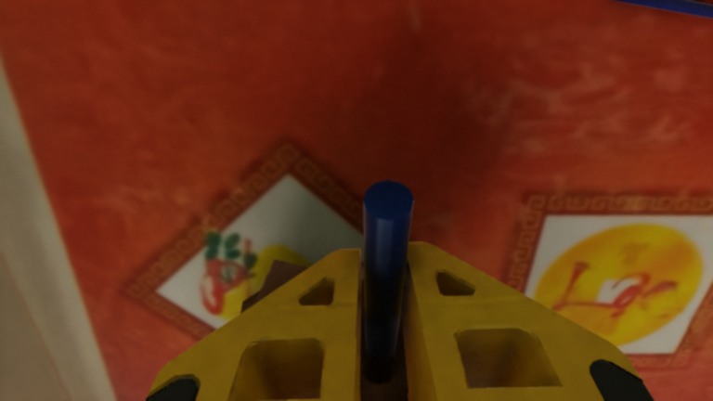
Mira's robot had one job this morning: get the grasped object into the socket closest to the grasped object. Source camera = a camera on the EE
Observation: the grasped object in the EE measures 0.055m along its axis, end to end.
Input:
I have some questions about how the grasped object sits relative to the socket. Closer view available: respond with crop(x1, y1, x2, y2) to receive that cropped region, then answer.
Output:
crop(280, 221, 460, 401)
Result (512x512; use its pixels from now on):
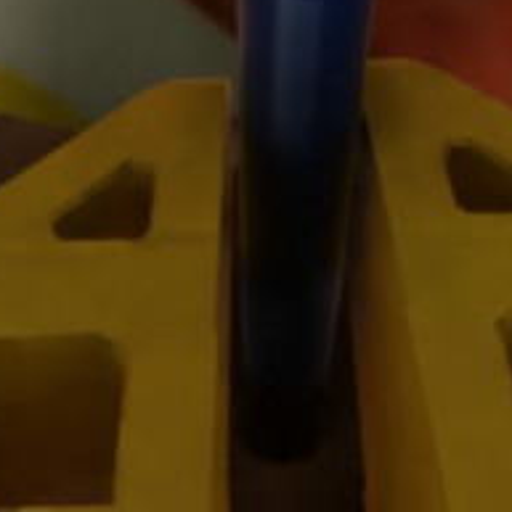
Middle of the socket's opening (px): [282, 415]
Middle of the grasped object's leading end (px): [287, 359]
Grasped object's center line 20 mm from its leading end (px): [293, 247]
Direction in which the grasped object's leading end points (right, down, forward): [0.02, 0.59, 0.80]
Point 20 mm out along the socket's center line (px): [306, 283]
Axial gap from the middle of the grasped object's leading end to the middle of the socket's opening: 2.2 mm
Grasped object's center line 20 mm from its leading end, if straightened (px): [311, 219]
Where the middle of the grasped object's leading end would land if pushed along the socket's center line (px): [284, 372]
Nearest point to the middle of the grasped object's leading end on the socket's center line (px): [284, 402]

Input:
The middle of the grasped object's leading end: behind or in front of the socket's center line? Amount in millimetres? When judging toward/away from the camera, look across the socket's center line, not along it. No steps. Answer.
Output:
3.6 mm behind

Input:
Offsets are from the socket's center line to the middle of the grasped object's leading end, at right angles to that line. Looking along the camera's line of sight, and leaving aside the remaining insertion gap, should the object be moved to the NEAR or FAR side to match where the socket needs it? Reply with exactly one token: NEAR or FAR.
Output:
NEAR

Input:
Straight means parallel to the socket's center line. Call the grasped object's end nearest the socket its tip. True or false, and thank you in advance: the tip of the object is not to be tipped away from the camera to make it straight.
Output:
True

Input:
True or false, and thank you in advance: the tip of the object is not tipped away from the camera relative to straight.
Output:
False
